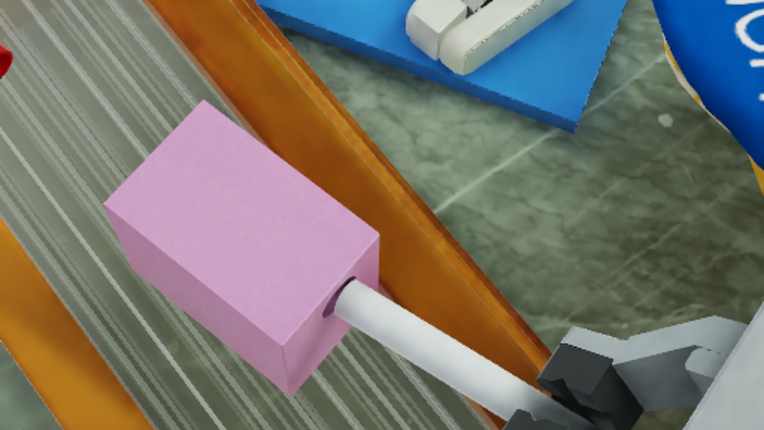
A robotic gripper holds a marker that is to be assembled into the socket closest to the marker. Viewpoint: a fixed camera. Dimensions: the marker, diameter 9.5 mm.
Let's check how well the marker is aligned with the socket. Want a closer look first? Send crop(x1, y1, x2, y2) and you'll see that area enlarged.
crop(270, 210, 460, 400)
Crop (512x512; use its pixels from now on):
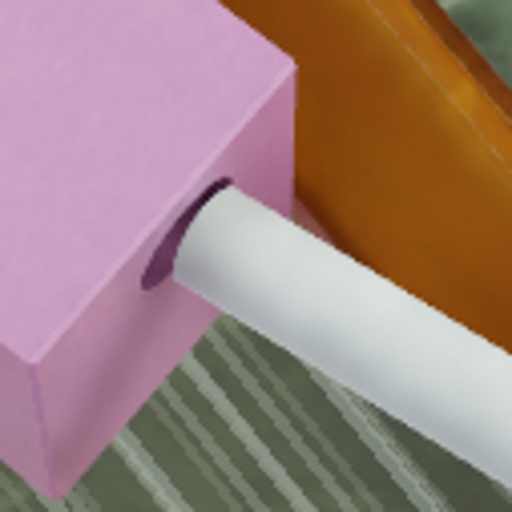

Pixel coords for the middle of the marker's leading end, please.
(205,234)

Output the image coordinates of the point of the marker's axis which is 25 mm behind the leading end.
(443,380)

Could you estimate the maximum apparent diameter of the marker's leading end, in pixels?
109 px

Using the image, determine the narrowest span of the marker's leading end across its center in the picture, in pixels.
36 px

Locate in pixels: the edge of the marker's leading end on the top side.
(235,188)

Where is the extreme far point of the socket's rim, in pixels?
(198,242)

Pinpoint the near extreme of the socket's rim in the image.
(173,223)

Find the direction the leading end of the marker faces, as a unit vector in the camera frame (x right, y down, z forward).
[-0.81, -0.48, 0.33]

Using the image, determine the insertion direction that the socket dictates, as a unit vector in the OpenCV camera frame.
[-0.78, -0.59, 0.23]

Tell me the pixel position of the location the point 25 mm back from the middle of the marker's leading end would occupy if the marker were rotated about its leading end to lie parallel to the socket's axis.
(431,410)

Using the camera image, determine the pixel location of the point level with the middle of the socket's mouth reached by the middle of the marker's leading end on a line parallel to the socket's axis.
(190,222)

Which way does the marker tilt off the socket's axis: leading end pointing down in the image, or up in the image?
down

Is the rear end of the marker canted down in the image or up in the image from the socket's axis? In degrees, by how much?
up, 6°

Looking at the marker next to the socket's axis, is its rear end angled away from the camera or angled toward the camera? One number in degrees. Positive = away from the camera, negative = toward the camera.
-7

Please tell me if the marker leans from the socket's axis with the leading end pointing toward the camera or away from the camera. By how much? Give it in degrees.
away, 7°
